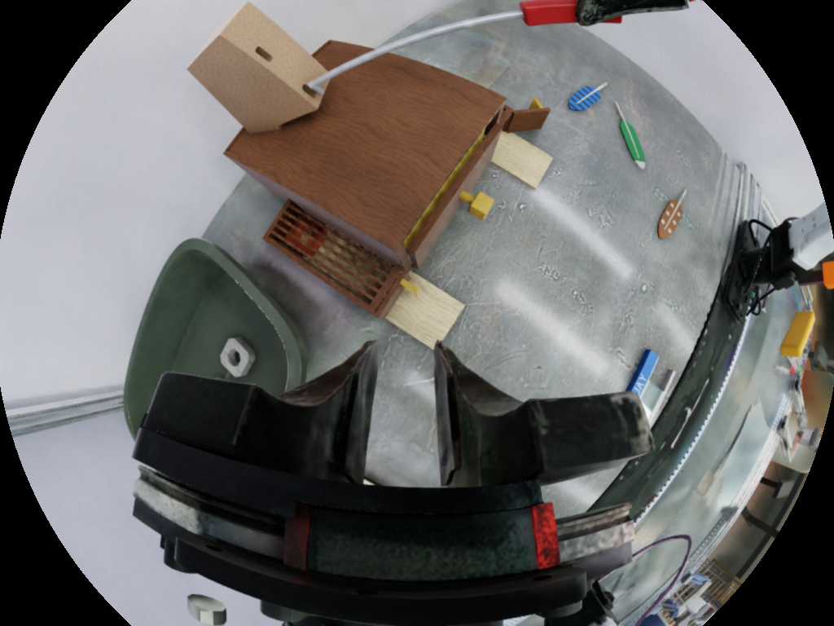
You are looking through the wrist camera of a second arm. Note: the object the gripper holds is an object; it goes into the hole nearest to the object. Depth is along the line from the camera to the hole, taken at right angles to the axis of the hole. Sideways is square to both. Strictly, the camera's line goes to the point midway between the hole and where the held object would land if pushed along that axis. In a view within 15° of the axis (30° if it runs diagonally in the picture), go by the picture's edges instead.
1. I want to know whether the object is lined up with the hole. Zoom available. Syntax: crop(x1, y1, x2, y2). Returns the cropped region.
crop(280, 20, 380, 120)
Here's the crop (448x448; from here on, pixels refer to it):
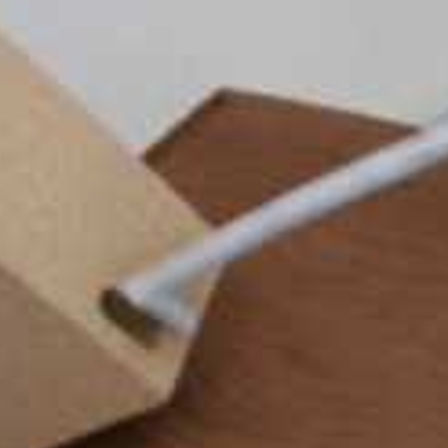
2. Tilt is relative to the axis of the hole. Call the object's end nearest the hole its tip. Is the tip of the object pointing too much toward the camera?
Yes
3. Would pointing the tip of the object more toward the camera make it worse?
Yes
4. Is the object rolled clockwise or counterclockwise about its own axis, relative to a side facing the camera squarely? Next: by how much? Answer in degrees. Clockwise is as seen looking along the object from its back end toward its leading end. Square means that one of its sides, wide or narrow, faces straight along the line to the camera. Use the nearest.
Counterclockwise, 25°
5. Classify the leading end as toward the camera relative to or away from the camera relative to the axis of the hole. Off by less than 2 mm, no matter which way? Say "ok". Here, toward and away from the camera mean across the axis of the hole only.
ok
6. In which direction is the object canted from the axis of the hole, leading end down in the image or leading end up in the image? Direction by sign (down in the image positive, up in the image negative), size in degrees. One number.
6
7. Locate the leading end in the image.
(151, 310)
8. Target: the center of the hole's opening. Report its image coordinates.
(130, 319)
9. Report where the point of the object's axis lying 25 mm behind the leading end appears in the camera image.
(264, 250)
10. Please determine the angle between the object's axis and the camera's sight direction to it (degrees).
63°
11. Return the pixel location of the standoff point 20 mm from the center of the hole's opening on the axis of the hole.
(211, 286)
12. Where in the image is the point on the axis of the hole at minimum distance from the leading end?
(151, 310)
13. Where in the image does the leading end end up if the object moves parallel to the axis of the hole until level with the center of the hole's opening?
(130, 319)
